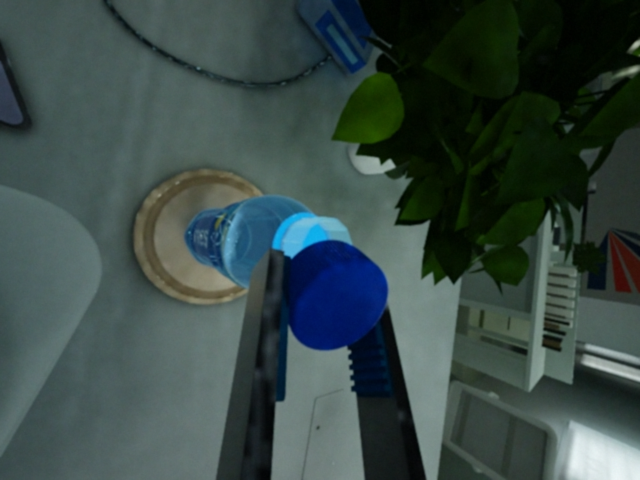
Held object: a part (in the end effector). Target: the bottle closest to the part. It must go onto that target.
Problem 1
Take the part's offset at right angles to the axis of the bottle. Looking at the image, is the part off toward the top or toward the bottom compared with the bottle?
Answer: It's off toward the bottom of the image.

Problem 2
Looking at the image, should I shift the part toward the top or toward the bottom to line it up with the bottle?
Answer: Shift it toward the top of the image.

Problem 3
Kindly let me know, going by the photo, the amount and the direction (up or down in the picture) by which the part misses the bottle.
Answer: Down, 13.8 mm

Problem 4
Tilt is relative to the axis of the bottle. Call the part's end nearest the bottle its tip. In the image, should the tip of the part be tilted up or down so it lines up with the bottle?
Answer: down

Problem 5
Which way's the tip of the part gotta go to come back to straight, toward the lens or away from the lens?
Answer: Toward

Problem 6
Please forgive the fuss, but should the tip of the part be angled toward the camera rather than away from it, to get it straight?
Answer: Yes

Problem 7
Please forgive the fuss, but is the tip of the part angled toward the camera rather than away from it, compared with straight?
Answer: No

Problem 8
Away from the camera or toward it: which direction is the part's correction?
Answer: Away from the camera.

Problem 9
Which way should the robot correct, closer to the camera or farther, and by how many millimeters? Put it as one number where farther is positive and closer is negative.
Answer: +8.0 mm
